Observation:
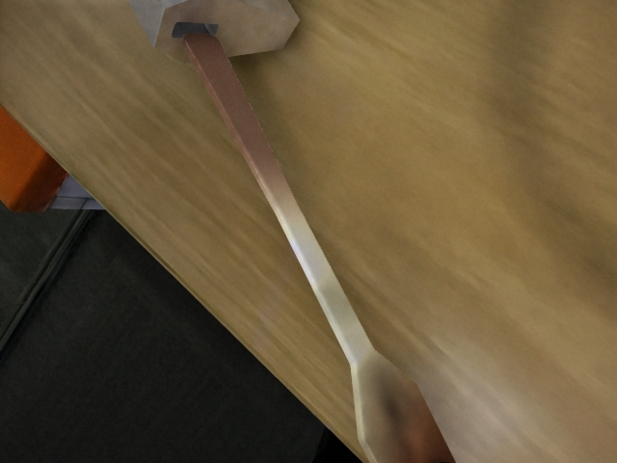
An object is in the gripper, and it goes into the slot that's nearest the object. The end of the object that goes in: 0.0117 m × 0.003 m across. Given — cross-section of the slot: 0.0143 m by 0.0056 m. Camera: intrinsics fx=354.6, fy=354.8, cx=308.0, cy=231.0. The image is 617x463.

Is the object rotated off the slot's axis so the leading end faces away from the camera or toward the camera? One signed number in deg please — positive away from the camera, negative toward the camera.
1.5
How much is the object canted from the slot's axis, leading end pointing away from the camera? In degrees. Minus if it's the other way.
1.5
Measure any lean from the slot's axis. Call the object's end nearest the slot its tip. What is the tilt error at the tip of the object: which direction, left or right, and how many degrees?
Right, 2.3°
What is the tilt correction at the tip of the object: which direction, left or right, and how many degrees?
Left, 2.3°
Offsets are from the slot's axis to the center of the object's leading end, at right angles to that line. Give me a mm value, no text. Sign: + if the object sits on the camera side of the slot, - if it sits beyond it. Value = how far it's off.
-1
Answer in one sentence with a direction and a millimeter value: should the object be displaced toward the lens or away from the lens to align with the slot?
It should be displaced 1 mm toward the lens.
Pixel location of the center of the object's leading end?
(197, 35)
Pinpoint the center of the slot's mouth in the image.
(195, 30)
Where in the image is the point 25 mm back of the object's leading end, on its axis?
(233, 106)
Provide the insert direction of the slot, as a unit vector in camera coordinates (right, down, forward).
[-0.49, -0.87, 0.09]
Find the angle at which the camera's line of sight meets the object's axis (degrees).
50.9
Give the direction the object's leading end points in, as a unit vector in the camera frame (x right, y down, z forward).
[-0.46, -0.88, 0.12]
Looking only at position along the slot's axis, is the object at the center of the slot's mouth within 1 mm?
Yes
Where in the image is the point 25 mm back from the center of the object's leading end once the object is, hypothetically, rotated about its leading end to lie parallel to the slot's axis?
(237, 105)
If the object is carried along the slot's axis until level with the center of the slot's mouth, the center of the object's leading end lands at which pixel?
(196, 34)
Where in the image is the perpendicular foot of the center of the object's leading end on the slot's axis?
(196, 32)
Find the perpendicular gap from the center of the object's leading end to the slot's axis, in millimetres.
2
